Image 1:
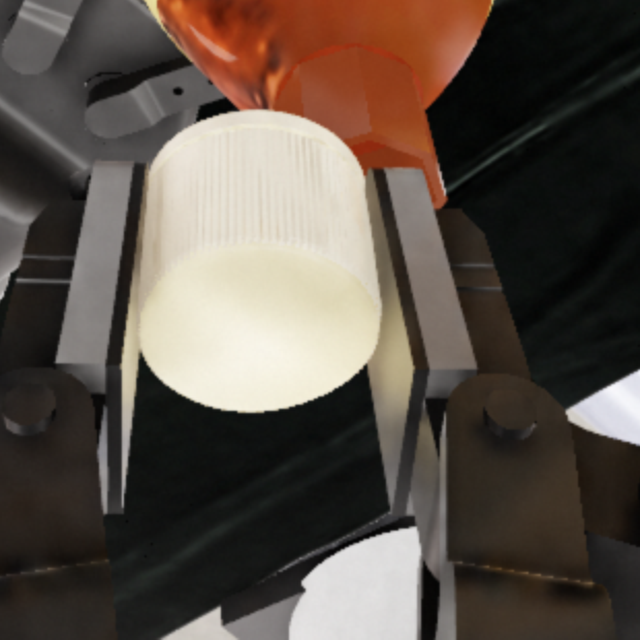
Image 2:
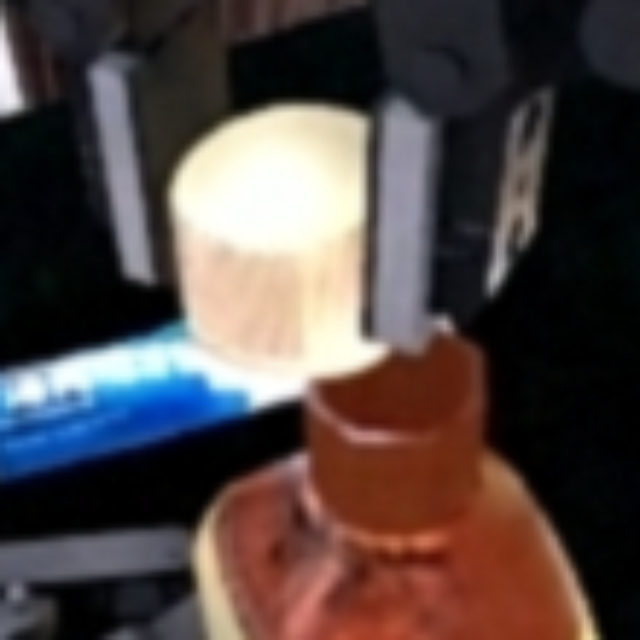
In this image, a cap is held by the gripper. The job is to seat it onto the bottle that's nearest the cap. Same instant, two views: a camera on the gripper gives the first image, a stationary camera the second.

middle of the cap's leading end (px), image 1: (257, 194)
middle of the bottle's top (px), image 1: (363, 199)
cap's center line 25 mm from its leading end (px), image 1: (260, 334)
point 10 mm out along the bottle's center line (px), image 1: (371, 249)
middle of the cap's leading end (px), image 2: (297, 308)
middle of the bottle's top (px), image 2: (392, 377)
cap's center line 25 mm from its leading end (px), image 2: (286, 173)
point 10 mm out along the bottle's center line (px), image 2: (394, 327)
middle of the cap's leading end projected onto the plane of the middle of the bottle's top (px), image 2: (298, 326)
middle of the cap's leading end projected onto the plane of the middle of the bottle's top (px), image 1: (256, 175)

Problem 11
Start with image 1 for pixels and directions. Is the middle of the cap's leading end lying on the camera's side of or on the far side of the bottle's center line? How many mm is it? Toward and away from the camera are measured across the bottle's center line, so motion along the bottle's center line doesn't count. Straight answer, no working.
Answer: camera's side, 6.6 mm
